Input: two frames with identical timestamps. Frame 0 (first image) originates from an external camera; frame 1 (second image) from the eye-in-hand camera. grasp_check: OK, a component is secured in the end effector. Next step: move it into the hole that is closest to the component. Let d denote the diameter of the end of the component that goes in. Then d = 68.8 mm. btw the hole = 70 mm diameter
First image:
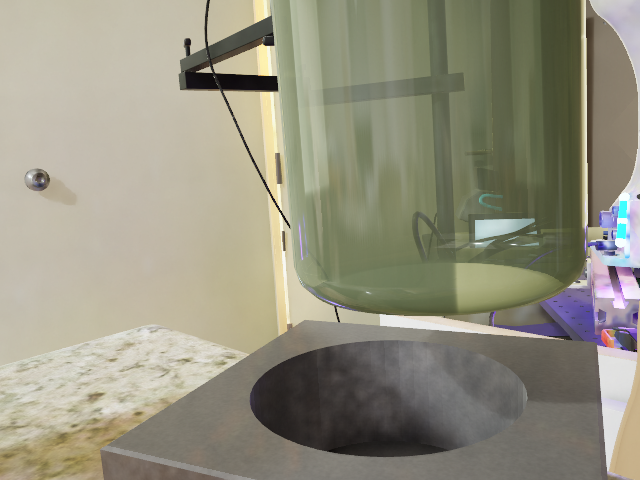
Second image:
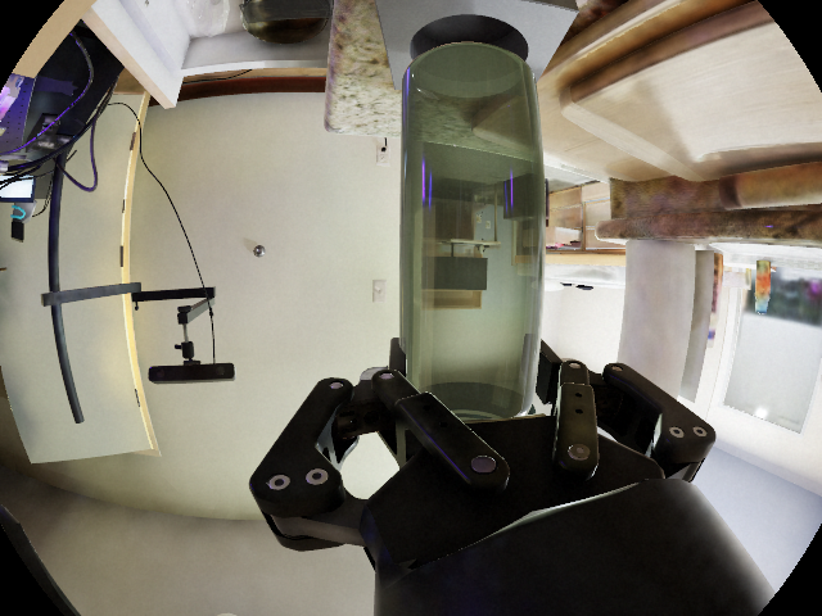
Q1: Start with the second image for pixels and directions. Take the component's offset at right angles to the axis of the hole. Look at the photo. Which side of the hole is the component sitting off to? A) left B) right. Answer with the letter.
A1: A
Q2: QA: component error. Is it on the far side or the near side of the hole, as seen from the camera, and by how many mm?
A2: Near side, 13.6 mm
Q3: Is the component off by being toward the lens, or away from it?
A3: Toward the lens, 13.6 mm.
